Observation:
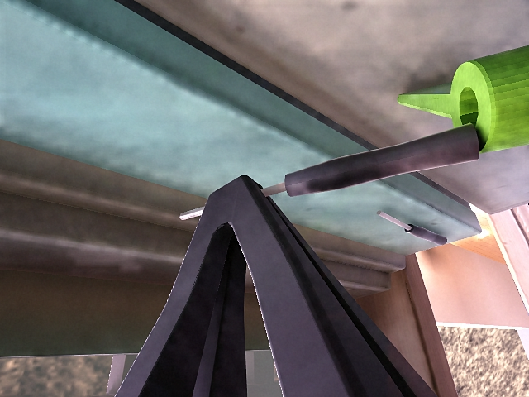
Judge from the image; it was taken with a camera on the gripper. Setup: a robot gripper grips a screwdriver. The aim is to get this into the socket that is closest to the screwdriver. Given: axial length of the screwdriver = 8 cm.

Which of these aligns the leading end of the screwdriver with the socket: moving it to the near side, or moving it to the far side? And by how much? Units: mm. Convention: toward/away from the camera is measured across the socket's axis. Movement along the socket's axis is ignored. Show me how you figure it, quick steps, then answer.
Leading end at x=473, y=141, socket at x=468, y=109
Gap along the axis ≈ 0.7 mm
Pushed straight in, it lands at x=477, y=140
Its miss has a component of 5.7 px to the near side
Scale that way ≈ 2.3 px/mm
Offset = 5.7 / 2.3 = 2.5 mm
Final answer: Far side, 2.5 mm
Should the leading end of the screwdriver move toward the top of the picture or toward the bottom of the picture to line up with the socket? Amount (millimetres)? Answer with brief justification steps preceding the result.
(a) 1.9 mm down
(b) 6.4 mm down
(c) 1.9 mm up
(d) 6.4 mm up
Leading end at x=473, y=141, socket at x=468, y=109
Gap along the axis ≈ 0.7 mm
Pushed straight in, it lands at x=477, y=140
Its miss has a component of 32.8 px toward the bottom of the picture
Scale that way ≈ 5.1 px/mm
Offset = 32.8 / 5.1 = 6.4 mm
Final answer: d
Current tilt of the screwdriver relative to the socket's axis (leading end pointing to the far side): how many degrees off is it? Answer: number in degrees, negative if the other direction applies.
-10
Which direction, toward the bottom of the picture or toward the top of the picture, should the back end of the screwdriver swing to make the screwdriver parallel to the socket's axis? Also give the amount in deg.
Up, 1 deg
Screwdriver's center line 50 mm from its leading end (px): x=251, y=187
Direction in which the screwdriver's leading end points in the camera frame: [0.89, -0.16, -0.43]
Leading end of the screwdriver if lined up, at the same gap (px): x=463, y=110
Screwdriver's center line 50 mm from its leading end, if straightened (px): x=236, y=187
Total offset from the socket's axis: 6.9 mm
